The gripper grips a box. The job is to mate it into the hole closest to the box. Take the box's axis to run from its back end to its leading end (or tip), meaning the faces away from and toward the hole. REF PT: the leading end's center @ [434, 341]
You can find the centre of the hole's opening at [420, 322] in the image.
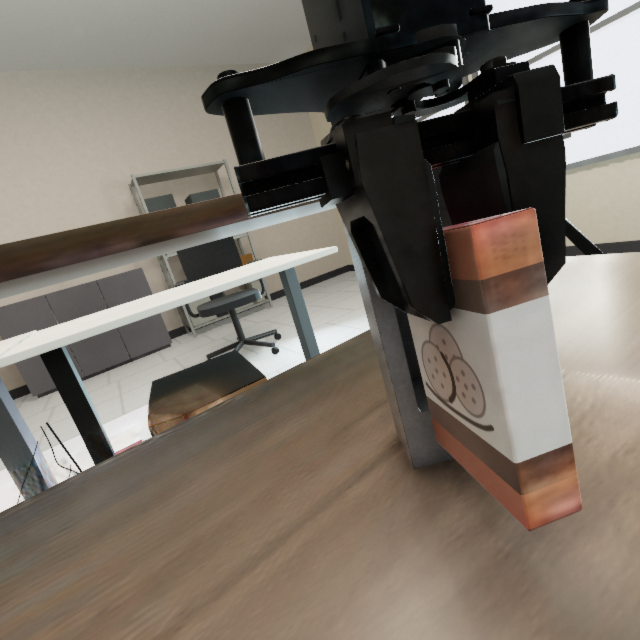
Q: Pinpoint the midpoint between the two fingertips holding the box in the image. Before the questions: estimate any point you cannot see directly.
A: [463, 304]
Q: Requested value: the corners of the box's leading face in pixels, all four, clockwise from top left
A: [389, 242], [432, 229], [474, 430], [436, 443]
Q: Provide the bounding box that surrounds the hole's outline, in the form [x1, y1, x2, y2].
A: [376, 217, 458, 413]
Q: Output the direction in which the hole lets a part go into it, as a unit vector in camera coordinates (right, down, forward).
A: [-0.04, -0.25, 0.97]
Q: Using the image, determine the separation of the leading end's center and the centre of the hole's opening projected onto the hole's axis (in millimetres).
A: 14.4
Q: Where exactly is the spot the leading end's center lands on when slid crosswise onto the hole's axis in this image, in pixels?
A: [432, 333]
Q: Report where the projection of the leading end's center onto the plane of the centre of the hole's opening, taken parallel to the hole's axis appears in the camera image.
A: [421, 330]
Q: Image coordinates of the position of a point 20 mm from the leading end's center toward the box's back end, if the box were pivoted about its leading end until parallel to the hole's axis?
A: [458, 362]
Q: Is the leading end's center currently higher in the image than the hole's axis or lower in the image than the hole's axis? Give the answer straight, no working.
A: Lower
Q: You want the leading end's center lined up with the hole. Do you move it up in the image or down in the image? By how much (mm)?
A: 3.2 mm up
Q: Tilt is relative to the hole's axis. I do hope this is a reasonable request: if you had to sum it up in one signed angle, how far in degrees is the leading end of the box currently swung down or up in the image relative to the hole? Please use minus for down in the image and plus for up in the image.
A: -6°
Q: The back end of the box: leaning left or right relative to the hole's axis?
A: Right
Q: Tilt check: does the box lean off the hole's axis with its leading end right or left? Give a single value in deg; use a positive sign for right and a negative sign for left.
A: -7
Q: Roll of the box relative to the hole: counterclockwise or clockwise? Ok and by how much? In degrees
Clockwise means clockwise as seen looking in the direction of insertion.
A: 1° clockwise
